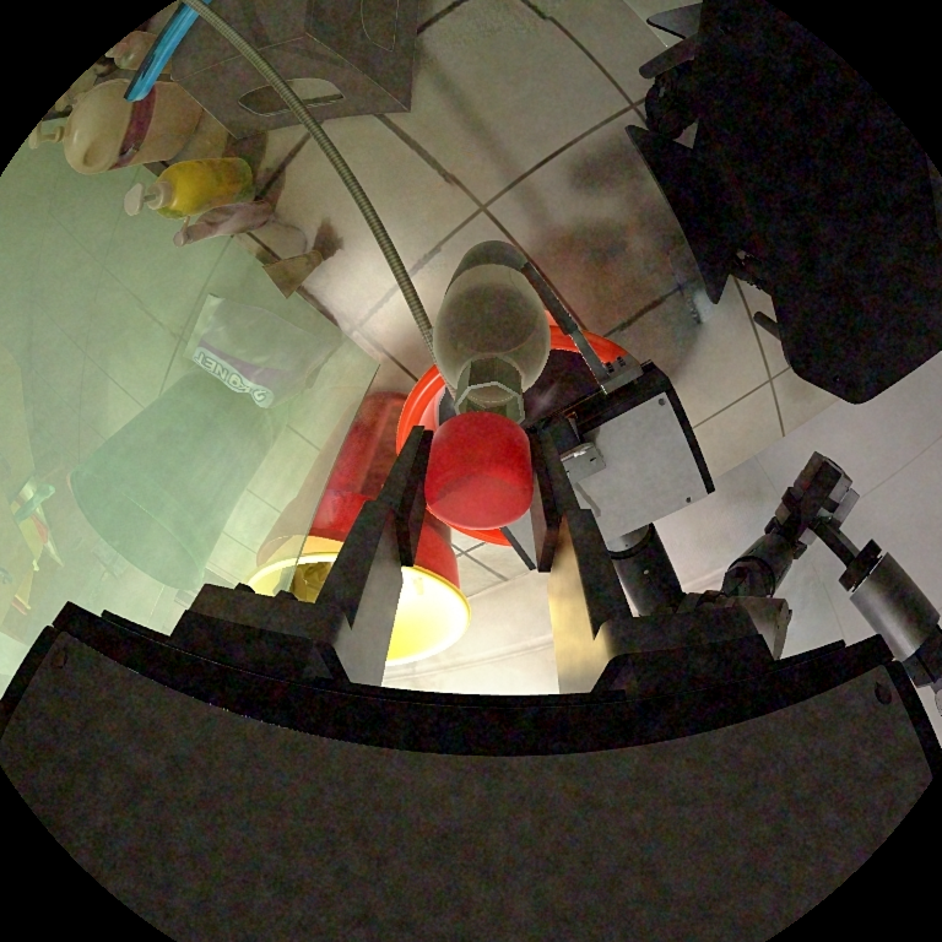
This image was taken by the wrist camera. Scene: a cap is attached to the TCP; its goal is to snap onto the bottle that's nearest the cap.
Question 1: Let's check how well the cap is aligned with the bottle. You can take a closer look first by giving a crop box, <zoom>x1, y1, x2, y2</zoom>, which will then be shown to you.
<zoom>400, 350, 610, 560</zoom>
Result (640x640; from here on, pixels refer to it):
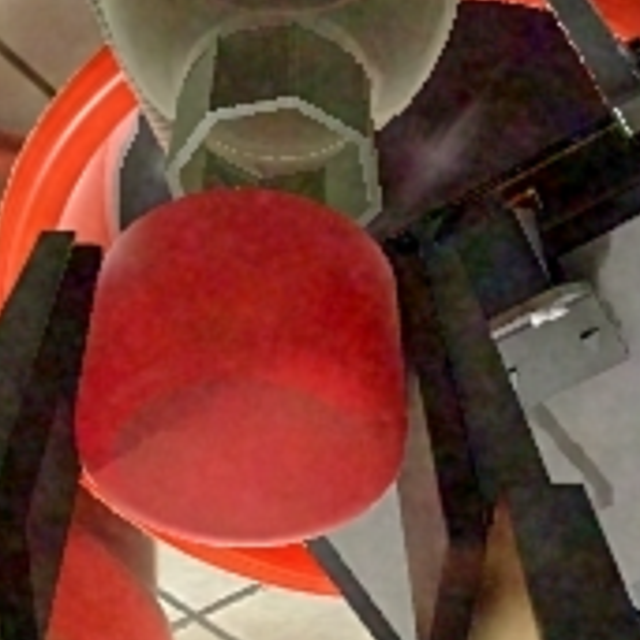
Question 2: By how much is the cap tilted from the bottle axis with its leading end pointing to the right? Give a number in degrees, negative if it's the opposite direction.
0
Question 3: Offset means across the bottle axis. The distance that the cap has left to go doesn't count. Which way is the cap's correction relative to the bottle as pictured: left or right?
Right
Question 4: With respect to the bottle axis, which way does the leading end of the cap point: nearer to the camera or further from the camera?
nearer
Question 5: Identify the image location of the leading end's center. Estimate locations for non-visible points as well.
(247, 293)
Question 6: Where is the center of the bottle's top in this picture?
(274, 190)
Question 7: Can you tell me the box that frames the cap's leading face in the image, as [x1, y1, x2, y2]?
[103, 179, 391, 389]
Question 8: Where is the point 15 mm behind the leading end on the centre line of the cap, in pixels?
(242, 399)
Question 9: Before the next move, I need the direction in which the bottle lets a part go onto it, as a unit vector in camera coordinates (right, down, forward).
[0.05, -0.67, 0.74]
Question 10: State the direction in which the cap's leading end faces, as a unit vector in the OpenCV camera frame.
[0.05, -0.73, 0.68]
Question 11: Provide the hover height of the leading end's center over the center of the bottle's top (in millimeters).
19.5 mm
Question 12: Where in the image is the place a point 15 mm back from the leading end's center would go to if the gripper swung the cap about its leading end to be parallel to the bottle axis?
(242, 390)
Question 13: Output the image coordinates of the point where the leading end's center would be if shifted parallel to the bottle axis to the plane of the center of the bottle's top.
(251, 191)
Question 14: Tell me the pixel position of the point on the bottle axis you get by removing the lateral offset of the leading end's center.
(272, 291)
